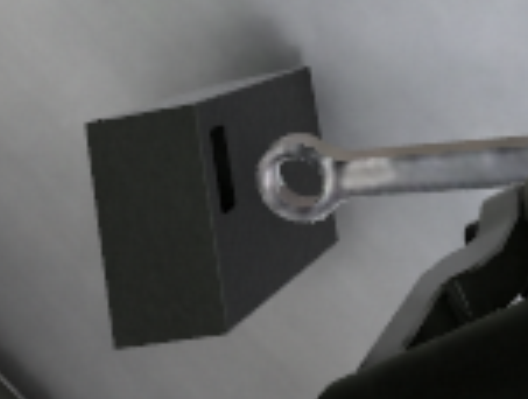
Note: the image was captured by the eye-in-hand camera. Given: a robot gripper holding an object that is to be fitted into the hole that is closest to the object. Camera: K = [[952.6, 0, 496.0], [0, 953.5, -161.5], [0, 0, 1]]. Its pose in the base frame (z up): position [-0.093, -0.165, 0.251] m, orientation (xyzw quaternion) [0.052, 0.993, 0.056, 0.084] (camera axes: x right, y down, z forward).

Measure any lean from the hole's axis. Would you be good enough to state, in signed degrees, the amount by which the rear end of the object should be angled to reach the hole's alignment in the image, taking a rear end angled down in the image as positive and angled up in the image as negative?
-5°
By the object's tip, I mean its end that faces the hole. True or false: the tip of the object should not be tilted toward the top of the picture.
True
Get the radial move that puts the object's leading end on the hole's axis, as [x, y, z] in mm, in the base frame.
[0.0, -0.1, -10.6]
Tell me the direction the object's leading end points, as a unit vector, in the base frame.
[1.00, 0.05, -0.03]
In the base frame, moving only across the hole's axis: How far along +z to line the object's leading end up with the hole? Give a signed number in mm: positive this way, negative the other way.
-10.6
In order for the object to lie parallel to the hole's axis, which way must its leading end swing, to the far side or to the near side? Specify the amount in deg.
0°
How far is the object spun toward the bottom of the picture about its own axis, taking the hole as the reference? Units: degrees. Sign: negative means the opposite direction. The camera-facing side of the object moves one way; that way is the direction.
18
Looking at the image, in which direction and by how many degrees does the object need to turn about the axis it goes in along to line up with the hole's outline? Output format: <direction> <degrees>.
clockwise 18
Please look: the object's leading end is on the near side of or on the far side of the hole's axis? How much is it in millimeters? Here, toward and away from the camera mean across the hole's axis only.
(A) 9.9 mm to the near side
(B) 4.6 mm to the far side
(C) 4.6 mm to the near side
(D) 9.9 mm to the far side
A
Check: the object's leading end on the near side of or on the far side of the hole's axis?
Near side
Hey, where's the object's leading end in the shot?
[261, 180]
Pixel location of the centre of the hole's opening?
[222, 168]
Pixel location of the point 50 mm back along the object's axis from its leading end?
[483, 163]
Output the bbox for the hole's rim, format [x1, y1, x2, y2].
[209, 123, 236, 215]
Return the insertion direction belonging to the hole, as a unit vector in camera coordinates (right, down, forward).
[-0.96, 0.22, 0.19]
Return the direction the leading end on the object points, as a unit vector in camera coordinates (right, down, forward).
[-0.97, 0.14, 0.21]
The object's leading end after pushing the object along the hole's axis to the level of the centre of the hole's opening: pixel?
[201, 190]
